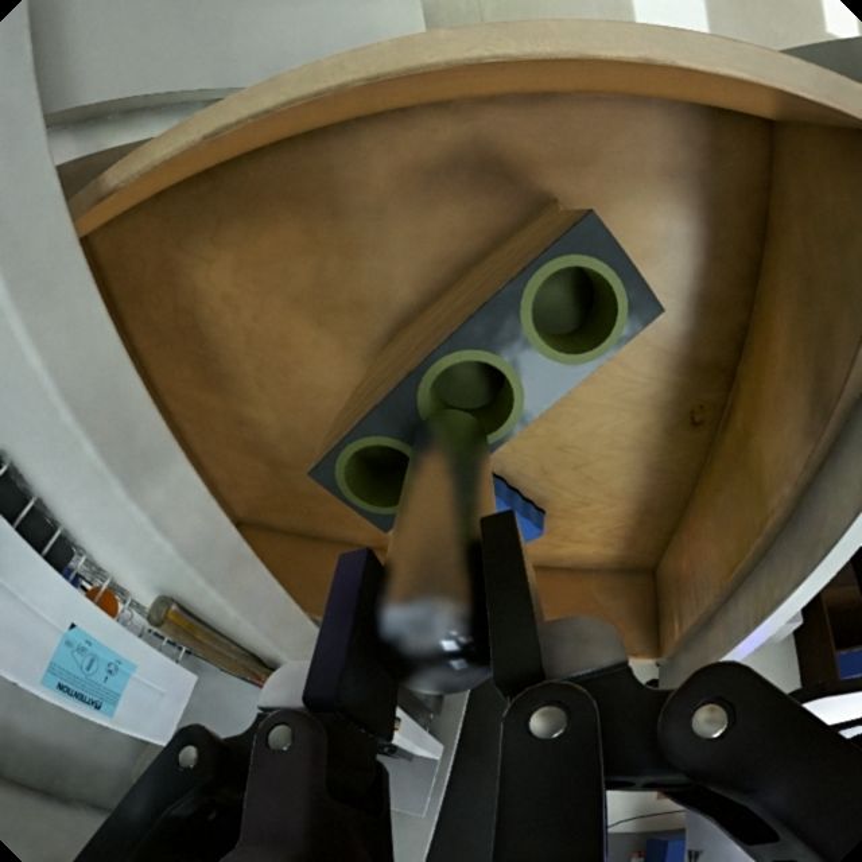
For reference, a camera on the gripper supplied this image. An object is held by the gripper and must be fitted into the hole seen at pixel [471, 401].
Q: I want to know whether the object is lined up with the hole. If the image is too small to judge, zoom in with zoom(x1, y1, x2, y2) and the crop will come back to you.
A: zoom(200, 280, 610, 690)
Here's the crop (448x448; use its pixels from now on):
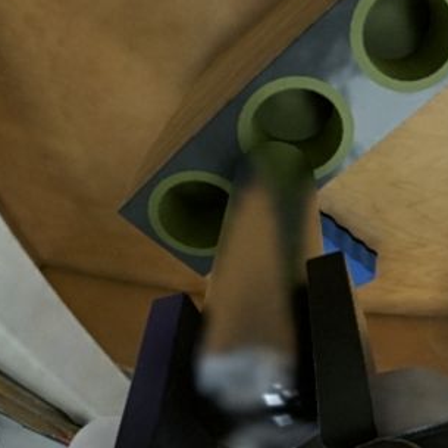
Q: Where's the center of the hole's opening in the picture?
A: (296, 132)
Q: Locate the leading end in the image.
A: (274, 176)
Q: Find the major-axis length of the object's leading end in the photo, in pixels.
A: 78
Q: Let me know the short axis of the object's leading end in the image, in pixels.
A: 70
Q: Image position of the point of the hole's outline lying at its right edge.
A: (343, 130)
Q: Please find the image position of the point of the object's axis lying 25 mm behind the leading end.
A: (272, 216)
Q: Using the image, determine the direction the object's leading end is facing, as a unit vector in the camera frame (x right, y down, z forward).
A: [0.07, -0.42, 0.91]
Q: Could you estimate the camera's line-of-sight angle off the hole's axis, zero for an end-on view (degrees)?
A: 25.3
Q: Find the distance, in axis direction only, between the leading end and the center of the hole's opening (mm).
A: 1.5
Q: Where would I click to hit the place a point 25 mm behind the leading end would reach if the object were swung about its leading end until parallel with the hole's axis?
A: (275, 222)
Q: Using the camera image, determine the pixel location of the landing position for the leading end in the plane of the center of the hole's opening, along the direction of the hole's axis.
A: (274, 174)
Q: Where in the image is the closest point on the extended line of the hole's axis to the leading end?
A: (296, 134)
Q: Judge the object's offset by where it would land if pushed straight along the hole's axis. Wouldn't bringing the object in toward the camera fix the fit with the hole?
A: Yes
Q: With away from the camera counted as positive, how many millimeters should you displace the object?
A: -14.6 mm
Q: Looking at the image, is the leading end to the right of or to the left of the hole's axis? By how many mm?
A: 7.7 mm left
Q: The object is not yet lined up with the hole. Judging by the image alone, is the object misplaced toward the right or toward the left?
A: Toward the left
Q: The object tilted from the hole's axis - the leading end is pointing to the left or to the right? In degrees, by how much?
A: 1.5° right
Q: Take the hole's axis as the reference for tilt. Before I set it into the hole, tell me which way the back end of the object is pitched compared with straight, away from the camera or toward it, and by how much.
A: Toward the camera by 4.9°
